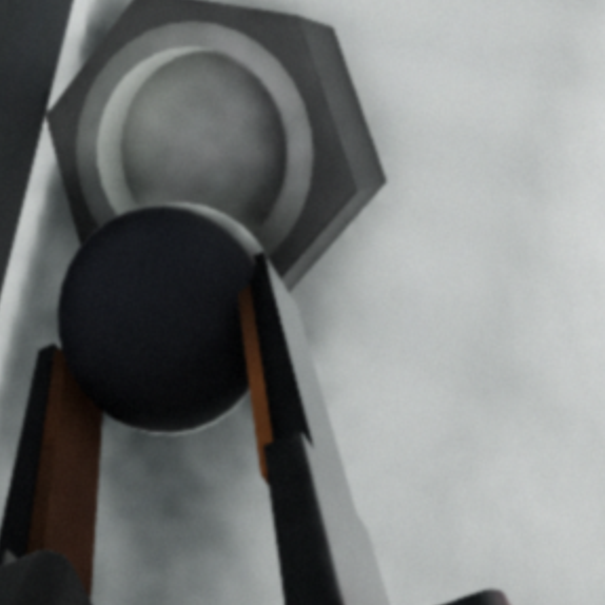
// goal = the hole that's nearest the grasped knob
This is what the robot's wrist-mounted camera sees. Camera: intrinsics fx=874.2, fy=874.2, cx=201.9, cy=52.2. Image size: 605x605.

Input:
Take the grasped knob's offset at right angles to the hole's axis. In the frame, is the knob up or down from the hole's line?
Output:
It's down from the line in the frame.
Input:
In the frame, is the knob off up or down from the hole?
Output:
down
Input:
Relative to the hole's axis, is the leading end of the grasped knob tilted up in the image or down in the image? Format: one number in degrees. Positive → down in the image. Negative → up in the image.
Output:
1
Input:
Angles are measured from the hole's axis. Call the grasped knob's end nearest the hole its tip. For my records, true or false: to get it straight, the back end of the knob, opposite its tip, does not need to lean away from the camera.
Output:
False
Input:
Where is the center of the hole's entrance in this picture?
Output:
(187, 151)
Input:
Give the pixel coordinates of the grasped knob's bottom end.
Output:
(181, 306)
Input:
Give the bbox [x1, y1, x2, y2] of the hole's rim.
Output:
[97, 47, 286, 257]
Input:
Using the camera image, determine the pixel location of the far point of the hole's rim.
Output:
(100, 177)
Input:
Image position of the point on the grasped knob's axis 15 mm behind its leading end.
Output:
(162, 317)
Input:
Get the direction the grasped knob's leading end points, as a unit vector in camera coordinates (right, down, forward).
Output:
[0.24, 0.13, 0.96]
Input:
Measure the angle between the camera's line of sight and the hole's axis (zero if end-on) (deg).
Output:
25
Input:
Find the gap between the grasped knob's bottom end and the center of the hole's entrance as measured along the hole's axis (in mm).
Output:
17
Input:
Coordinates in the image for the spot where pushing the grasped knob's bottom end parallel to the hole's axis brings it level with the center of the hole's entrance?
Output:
(213, 291)
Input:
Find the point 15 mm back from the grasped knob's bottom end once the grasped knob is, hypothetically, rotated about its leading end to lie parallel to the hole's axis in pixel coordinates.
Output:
(149, 321)
